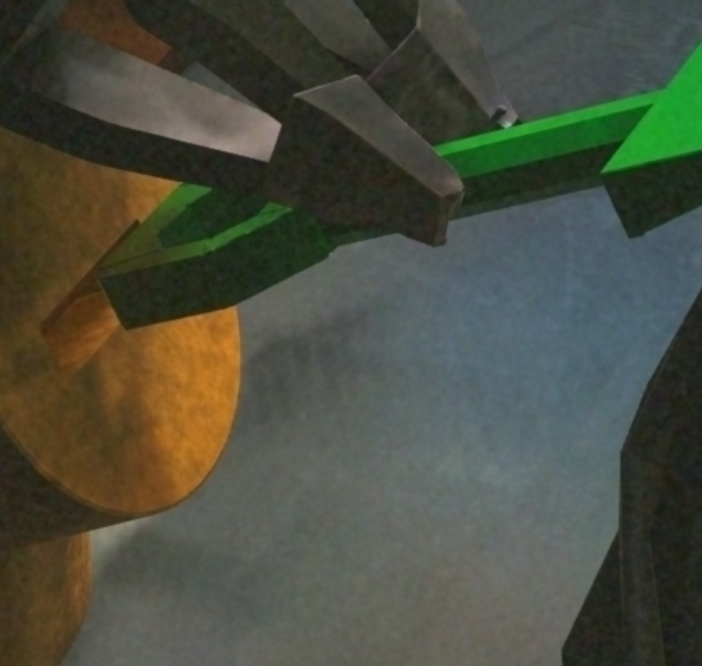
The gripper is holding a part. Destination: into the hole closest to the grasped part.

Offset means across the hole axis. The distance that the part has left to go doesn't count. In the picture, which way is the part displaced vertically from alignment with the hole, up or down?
Up

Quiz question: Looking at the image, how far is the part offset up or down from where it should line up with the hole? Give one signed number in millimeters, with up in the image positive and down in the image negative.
+5.4 mm

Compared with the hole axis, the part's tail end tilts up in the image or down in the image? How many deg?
down, 3 deg

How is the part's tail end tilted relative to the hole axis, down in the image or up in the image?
down

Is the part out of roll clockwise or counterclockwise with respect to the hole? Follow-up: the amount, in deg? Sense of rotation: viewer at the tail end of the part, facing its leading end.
0 deg

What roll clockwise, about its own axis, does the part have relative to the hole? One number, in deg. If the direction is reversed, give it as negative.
0

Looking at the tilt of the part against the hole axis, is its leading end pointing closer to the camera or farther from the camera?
farther

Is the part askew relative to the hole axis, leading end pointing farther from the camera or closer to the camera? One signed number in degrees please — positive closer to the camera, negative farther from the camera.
-2

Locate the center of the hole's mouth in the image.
[104, 297]

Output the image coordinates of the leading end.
[149, 253]

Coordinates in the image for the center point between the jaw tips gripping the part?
[482, 199]

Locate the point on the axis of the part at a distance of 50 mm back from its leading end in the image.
[366, 201]

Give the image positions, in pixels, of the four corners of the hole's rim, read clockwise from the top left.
[137, 218], [166, 270], [69, 381], [37, 327]

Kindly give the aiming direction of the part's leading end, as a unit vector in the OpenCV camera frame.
[-0.78, 0.16, 0.61]

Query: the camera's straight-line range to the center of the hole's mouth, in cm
56.7 cm

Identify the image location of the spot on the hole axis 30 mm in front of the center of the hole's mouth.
[229, 259]

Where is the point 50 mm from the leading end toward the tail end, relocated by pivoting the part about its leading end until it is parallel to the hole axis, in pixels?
[368, 184]

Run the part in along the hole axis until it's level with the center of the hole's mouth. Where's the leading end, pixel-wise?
[98, 269]
